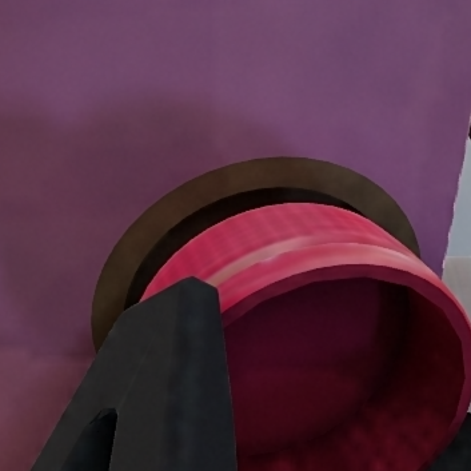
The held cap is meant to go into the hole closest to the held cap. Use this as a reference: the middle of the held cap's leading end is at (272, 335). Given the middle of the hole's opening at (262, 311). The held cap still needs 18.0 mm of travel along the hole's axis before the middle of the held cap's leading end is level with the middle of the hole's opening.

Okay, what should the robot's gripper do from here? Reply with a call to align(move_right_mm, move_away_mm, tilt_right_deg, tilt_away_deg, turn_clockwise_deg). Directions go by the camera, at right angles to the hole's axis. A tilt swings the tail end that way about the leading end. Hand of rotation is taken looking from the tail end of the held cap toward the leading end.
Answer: align(0.1, 10.4, -4, 2, 0)
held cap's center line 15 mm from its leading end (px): (311, 403)
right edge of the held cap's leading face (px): (405, 271)
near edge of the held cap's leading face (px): (220, 214)
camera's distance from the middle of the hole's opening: 14.4 cm
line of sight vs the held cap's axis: 39.0°
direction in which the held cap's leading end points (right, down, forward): [-0.33, -0.58, 0.75]
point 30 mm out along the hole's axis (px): (320, 446)
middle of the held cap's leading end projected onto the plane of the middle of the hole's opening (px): (240, 260)
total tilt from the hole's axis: 4.9°
